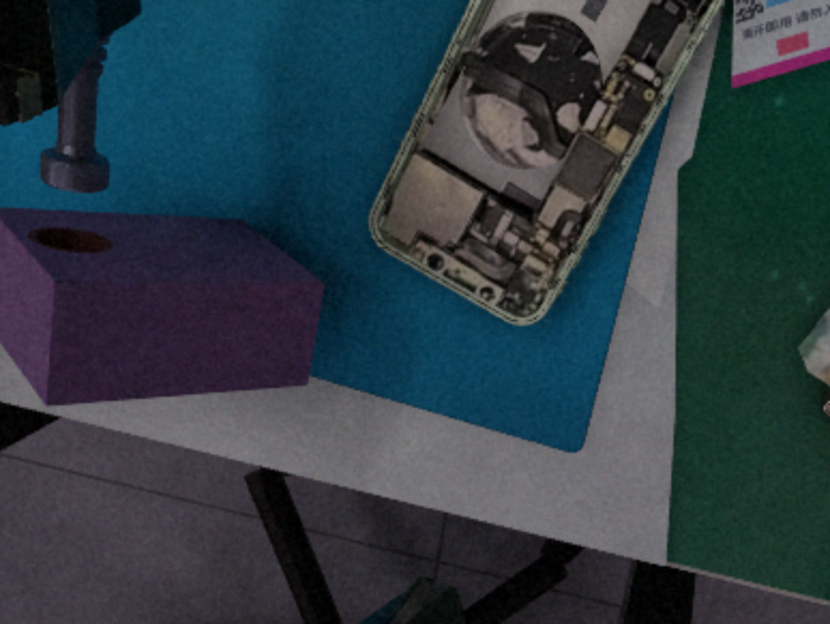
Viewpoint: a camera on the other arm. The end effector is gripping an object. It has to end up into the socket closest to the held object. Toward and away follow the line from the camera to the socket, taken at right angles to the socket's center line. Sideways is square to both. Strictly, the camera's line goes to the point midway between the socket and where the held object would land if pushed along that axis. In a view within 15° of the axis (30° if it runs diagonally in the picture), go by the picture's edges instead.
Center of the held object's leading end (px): [74, 183]
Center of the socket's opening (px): [71, 240]
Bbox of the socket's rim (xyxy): [35, 229, 105, 250]
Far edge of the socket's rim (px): [72, 230]
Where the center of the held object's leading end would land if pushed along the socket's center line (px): [70, 240]
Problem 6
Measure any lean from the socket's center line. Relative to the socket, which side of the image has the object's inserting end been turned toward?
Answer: Right
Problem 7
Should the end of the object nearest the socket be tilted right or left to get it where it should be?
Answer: left
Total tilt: 2°
